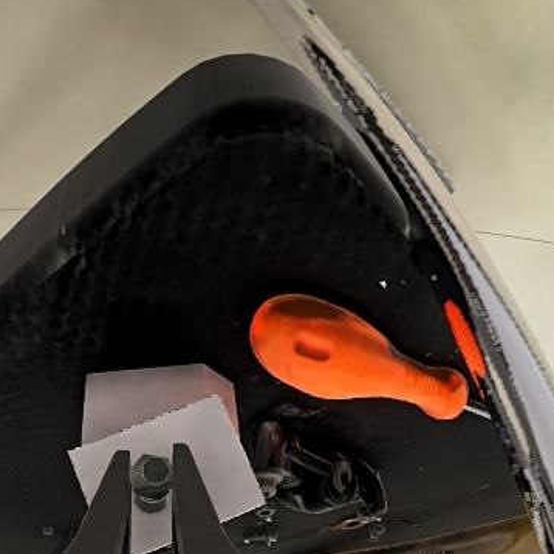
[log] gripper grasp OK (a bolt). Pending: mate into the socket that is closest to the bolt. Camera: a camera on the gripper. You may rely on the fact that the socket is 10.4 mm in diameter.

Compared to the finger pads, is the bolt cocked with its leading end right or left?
Left
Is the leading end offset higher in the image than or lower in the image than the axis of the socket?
Higher
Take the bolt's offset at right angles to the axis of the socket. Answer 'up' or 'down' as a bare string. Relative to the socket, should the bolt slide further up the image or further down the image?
down
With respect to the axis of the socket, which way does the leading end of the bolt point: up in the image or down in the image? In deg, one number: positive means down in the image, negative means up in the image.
-1
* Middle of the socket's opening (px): [151, 496]
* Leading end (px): [152, 485]
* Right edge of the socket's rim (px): [169, 496]
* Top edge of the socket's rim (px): [151, 478]
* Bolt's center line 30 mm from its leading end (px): [155, 471]
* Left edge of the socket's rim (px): [133, 495]
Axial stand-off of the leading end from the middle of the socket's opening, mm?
Can't tell exactly when looking along the axis: probably 4 to 22 mm. A side view would help.
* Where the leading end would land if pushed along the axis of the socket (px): [151, 490]
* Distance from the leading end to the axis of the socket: 1.7 mm
